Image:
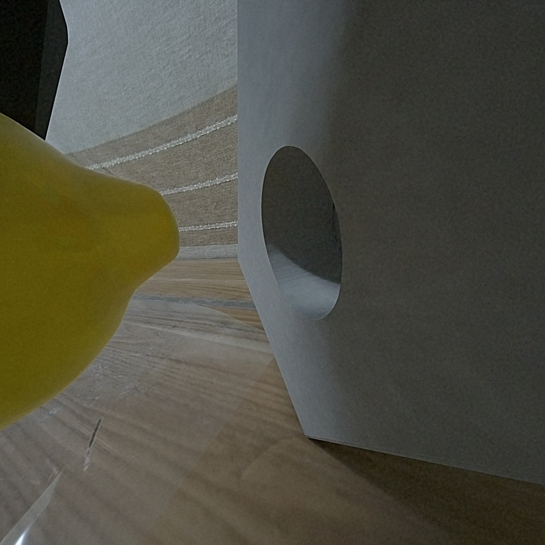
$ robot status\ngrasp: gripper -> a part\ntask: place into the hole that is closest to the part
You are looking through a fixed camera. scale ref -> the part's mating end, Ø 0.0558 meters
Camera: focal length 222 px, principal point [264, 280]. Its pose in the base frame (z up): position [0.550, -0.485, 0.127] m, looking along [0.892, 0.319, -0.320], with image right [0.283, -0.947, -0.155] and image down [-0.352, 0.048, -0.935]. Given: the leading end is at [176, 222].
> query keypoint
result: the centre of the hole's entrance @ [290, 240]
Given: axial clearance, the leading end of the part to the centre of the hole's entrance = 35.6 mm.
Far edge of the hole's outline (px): [264, 241]
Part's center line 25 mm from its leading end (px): [39, 250]
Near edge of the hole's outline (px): [342, 239]
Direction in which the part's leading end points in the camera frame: [0.85, -0.32, 0.42]
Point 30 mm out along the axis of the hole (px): [206, 259]
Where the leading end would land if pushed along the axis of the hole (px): [310, 200]
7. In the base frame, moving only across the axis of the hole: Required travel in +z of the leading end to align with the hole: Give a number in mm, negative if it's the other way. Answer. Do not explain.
-12.9
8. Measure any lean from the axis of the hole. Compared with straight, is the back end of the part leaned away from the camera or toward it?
Toward the camera
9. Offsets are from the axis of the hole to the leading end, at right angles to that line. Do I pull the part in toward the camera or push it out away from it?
Push it out away from the camera, 17.6 mm.
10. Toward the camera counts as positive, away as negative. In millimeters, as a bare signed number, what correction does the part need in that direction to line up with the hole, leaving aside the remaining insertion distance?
-17.6
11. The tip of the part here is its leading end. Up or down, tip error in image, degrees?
Up 2.9°
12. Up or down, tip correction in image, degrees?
Down 2.9°
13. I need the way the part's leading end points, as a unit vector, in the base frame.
[0.72, -0.69, 0.03]
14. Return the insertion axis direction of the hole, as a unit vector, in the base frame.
[0.59, -0.81, 0.00]
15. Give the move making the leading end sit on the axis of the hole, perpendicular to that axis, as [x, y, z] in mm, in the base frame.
[13.2, 9.6, -12.9]
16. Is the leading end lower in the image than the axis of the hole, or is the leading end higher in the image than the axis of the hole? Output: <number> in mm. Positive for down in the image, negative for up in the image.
-11.0
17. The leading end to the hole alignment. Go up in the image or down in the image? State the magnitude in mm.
Down, 11.0 mm
